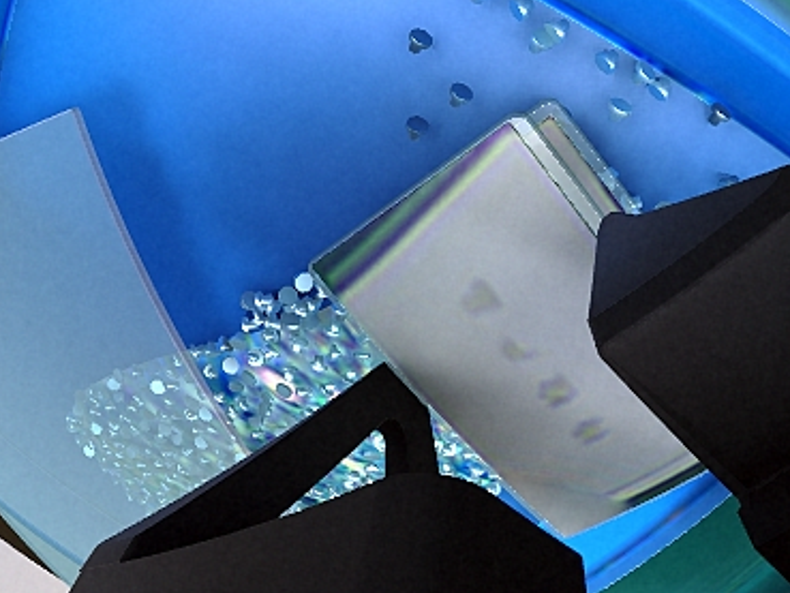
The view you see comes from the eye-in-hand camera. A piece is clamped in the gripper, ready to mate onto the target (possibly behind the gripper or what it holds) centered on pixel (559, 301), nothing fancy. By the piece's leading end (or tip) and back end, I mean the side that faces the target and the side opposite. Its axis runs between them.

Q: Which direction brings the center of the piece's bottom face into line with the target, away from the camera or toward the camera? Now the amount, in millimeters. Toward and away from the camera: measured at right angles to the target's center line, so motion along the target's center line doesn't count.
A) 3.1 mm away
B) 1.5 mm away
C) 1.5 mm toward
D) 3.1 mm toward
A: A

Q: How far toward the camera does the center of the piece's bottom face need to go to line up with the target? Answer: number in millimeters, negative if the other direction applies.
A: -3.1

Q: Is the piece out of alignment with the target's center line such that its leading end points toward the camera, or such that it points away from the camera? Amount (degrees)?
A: 7° away

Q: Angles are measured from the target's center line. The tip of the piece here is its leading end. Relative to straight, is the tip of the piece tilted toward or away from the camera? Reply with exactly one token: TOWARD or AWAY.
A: AWAY

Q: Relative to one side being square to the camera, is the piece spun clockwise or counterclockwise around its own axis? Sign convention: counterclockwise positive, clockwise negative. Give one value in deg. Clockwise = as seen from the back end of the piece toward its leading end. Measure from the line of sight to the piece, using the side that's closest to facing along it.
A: 36

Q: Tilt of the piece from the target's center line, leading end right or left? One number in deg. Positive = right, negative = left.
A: 3

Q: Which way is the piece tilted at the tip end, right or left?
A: Right

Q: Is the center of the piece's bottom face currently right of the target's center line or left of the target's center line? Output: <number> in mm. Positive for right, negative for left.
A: -4.1

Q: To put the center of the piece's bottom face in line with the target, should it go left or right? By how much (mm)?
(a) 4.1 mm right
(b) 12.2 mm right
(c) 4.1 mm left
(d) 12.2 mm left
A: a

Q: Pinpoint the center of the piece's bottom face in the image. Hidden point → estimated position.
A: (549,368)

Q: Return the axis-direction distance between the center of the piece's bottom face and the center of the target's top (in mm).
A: 31.5

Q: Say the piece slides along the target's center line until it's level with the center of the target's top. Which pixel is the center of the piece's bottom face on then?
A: (542,294)

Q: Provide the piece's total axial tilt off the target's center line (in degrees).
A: 8
